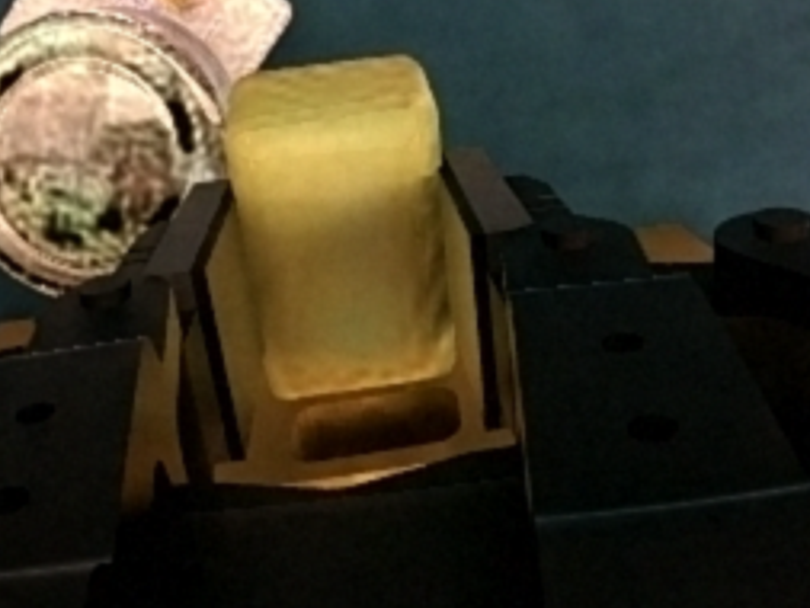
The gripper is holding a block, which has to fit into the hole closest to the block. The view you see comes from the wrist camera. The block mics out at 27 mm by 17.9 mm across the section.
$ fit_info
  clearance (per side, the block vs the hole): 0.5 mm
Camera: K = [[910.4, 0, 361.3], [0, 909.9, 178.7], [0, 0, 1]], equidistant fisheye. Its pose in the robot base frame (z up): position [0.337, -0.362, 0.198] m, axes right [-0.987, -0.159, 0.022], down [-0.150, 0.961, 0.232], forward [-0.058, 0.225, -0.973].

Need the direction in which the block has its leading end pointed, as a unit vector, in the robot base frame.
[-0.28, 0.95, -0.17]
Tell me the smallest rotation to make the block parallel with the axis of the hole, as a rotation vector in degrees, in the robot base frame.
[9, 3, 1]
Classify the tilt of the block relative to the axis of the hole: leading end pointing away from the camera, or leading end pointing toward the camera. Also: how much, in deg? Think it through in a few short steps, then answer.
If it were straight, the block would be seen about 65° from end-on
It's seen about 55° from end-on
Its tail end leans 65 - 55 = 10° toward the camera, so its leading end points away from the camera
So: away, 10 deg
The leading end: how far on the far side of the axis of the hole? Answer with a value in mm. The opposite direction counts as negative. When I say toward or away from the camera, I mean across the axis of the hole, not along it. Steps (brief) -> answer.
Leading end at (364, 365), hole at (376, 423)
Gap along the axis ≈ 16.0 mm
Pushed straight in, it lands at (379, 460)
Its miss has a component of 37.3 px toward the camera
Scale that way ≈ 3.16 px/mm
Offset = 37.3 / 3.16 = 11.8 mm
So: -11.8
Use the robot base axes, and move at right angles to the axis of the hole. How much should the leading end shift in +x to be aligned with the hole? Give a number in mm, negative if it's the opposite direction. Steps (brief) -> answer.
Move right ≈ 0.4 mm, along [-0.95, -0.29, -0.04]
Move away from the camera ≈ 11.8 mm, along [0.04, 0.01, -1.00]
x: 0.4 × -0.95 + 11.8 × 0.04 = 0.1 mm
So: 0.1
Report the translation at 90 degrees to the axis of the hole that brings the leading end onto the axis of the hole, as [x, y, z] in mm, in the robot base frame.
[0.1, 0.0, -11.8]
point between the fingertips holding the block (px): (347, 251)
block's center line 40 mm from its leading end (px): (326, 99)
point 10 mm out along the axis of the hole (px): (367, 368)
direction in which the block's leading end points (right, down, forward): [0.12, 0.91, 0.39]
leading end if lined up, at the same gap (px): (362, 333)
